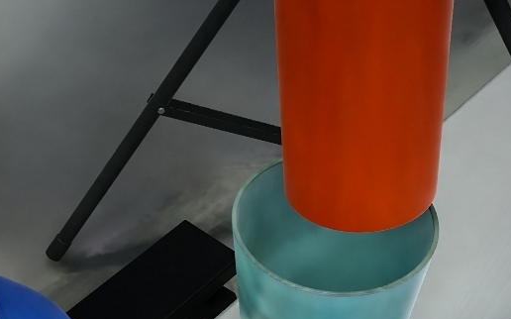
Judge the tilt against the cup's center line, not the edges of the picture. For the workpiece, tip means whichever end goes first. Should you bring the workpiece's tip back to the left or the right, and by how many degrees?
The left, 6.0°
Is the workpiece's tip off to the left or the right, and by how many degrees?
The right, 6.0°
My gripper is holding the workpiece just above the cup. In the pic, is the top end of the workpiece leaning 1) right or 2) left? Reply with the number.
2
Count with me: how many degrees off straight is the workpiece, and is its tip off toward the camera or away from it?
5.6 degrees, toward the camera.
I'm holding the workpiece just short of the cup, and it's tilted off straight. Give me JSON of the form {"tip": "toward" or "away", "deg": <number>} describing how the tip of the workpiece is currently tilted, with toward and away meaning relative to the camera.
{"tip": "toward", "deg": 5.6}
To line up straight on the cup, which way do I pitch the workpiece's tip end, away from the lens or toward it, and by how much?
Away from the lens, 5.6°
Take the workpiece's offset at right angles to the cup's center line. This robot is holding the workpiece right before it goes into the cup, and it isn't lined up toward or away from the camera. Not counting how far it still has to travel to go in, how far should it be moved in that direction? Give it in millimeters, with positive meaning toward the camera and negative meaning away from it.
+6.2 mm
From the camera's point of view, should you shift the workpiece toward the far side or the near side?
The near side
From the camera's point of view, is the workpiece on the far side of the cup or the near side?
The far side
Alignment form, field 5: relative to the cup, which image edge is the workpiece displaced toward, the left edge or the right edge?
Right edge
